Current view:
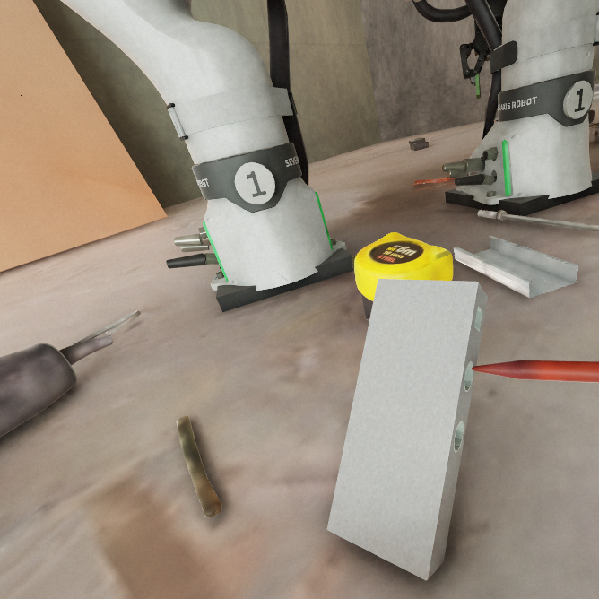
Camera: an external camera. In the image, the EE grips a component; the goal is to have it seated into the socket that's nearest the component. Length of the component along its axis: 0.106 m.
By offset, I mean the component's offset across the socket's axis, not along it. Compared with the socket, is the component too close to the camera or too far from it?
Too close
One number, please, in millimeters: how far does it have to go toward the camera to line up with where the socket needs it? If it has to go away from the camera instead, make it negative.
-3 mm
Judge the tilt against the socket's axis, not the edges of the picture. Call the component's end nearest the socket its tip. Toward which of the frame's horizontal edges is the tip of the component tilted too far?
Toward the bottom edge
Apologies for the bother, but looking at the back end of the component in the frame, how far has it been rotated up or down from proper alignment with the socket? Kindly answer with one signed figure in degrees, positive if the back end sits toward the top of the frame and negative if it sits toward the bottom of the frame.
+8°
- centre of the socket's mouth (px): (468, 376)
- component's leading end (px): (471, 368)
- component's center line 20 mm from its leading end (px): (528, 370)
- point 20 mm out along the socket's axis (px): (523, 386)
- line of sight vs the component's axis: 81°
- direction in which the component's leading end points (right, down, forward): [-0.90, 0.01, 0.44]
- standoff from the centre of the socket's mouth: 1 mm
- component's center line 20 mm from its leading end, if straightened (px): (527, 377)
